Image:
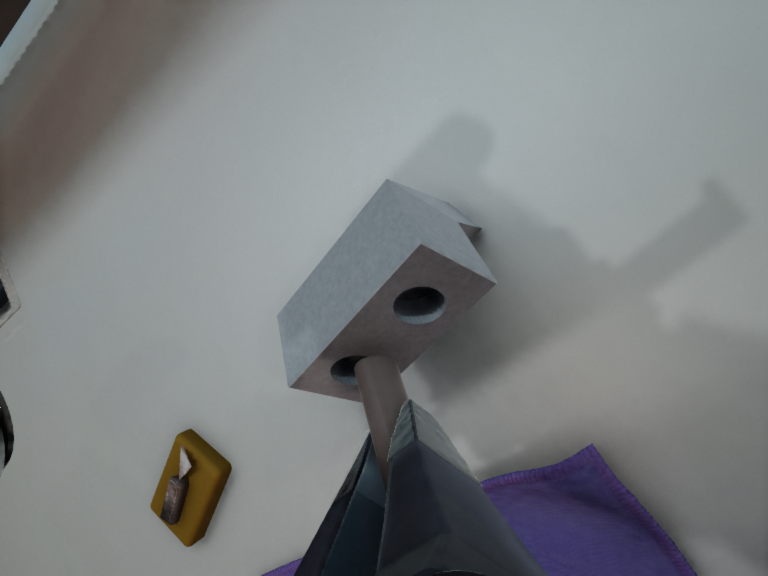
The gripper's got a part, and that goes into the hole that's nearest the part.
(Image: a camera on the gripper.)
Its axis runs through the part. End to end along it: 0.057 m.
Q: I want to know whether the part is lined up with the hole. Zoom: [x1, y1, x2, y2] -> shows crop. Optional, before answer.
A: [320, 270, 480, 430]
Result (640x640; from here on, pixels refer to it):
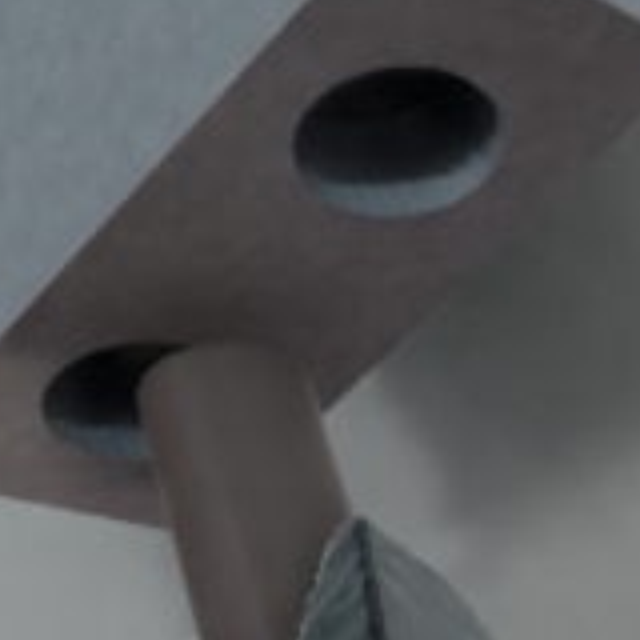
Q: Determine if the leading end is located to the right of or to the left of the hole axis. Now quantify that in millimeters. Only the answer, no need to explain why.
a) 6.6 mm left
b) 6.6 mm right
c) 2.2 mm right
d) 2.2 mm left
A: b
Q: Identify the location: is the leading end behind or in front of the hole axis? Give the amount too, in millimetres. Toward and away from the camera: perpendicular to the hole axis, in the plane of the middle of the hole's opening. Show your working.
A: Leading end at (224, 390), hole at (145, 403)
Gap along the axis ≈ 6.0 mm
Pushed straight in, it lands at (205, 333)
Its miss has a component of 48.2 px toward the viewer
Scale that way ≈ 6.96 px/mm
Offset = 48.2 / 6.96 = 6.9 mm
=> 6.9 mm in front
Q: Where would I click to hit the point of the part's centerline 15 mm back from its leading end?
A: (272, 548)
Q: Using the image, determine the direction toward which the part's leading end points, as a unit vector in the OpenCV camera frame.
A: [-0.25, -0.67, 0.69]
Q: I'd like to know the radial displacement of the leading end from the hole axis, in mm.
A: 9.6
